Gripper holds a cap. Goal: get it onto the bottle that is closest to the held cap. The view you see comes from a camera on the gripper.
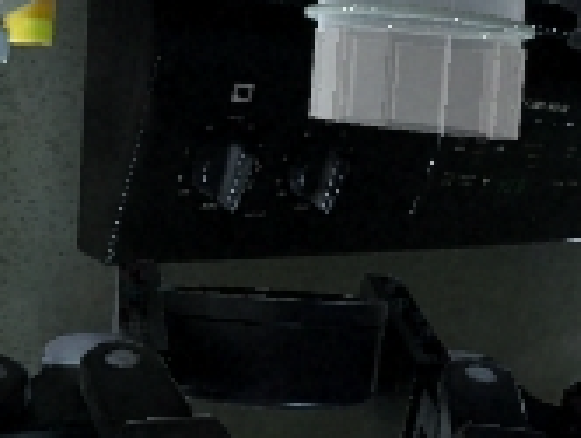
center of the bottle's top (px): [414, 126]
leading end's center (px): [270, 292]
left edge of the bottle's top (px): [309, 115]
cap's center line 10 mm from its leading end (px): [266, 349]
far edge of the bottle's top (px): [407, 121]
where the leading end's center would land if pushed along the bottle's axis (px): [287, 112]
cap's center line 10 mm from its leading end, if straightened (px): [264, 347]
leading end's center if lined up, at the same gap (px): [392, 309]
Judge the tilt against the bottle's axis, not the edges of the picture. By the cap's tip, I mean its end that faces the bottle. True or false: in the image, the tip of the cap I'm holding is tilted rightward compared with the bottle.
False
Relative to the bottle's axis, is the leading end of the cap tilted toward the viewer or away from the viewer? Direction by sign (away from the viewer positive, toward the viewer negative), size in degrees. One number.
10.8
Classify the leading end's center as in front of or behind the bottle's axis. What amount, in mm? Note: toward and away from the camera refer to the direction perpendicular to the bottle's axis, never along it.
Hard to tell from this view: somewhere between 23.0 mm in front and 7.0 mm behind. I'd look again from closer, or from another side.
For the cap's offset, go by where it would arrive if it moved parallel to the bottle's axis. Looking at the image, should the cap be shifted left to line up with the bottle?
No
